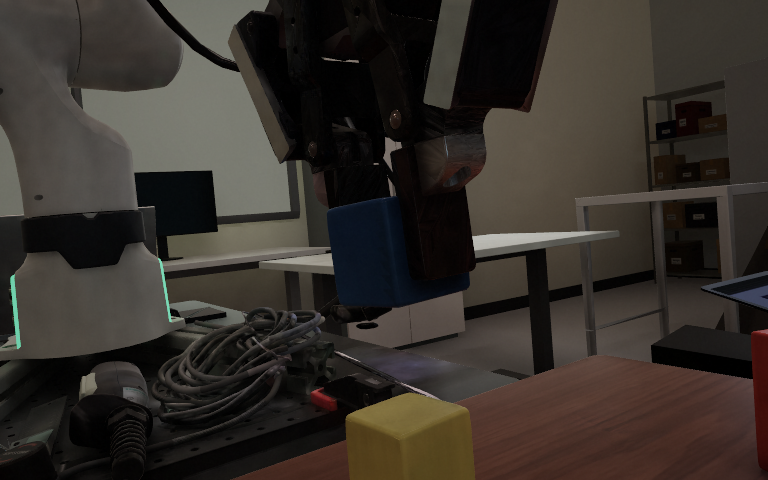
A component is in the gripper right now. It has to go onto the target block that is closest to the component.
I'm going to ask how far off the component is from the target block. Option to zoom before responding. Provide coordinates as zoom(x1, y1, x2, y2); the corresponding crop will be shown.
zoom(250, 120, 610, 480)
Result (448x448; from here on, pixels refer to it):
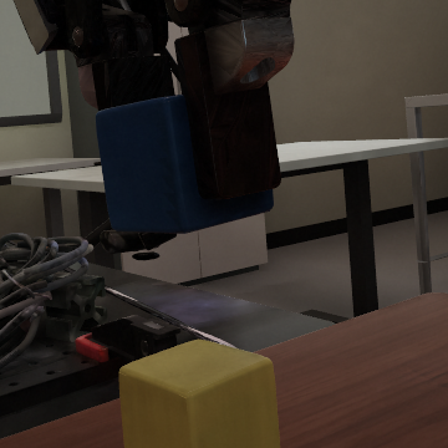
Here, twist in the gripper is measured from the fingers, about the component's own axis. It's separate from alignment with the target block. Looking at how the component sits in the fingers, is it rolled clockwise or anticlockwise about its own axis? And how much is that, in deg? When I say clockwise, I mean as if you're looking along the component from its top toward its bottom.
1 degree clockwise
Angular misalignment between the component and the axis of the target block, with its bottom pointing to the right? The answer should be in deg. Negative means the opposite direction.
4
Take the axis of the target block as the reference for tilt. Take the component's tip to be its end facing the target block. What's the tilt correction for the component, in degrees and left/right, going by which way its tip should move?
4° left
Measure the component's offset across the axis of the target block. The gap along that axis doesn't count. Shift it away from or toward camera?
Away
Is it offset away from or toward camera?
Toward
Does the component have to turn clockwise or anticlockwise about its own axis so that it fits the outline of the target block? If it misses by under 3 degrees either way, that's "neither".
neither
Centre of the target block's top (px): (194, 361)
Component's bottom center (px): (192, 221)
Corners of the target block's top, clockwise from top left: (114, 365), (198, 336), (276, 357), (189, 392)
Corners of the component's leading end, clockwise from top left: (109, 232), (198, 210), (278, 210), (184, 235)
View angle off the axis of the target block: 71 degrees
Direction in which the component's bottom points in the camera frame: [0.15, 0.99, 0.02]
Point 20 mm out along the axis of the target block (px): (188, 283)
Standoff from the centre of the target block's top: 35.8 mm
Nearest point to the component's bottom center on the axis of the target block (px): (182, 221)
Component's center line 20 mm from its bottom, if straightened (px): (185, 141)
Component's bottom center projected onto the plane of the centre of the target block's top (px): (204, 362)
